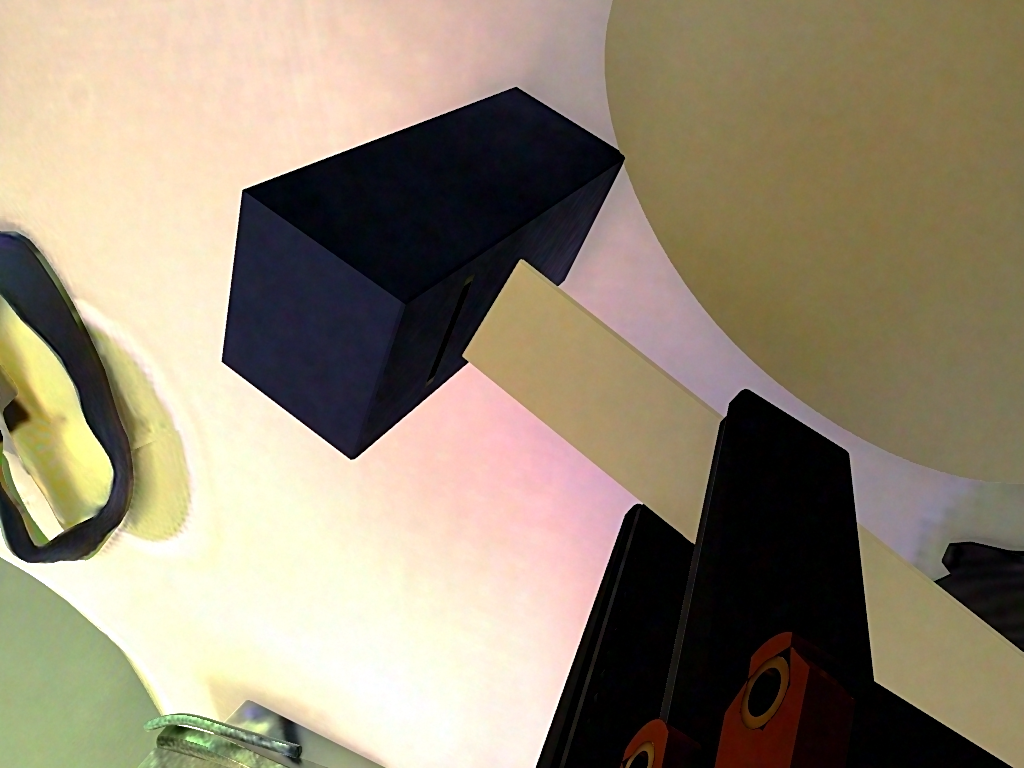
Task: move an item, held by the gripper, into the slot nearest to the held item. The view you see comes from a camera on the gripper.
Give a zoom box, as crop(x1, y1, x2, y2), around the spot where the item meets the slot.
crop(330, 120, 750, 540)
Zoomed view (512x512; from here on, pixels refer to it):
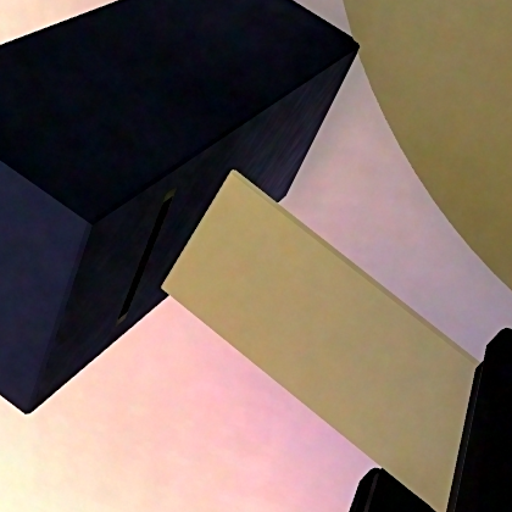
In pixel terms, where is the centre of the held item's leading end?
(195, 230)
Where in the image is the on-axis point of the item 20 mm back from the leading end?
(295, 311)
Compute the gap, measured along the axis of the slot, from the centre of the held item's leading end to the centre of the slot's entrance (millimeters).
5.3
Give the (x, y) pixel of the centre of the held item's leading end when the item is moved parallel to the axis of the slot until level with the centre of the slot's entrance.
(168, 212)
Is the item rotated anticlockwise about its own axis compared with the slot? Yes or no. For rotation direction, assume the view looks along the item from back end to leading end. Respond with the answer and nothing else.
No
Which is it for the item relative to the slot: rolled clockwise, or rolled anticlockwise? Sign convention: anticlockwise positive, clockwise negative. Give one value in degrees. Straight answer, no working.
-6
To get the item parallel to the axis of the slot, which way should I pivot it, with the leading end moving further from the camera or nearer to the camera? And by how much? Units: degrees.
3 degrees further
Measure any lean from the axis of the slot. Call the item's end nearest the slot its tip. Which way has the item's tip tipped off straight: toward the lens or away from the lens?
Toward the lens, by 3°.
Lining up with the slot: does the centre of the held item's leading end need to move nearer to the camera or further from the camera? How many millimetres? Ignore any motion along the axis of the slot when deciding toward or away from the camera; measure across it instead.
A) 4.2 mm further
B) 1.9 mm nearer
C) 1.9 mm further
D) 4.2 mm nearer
A
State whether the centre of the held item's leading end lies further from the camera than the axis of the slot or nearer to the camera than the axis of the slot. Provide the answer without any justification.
Nearer
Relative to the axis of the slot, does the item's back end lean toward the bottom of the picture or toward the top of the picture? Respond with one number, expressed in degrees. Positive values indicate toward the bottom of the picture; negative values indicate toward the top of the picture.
4
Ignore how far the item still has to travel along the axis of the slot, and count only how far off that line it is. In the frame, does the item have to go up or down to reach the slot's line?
It has to go down in the frame.
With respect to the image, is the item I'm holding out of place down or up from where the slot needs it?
up
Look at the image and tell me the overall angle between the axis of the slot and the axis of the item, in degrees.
5
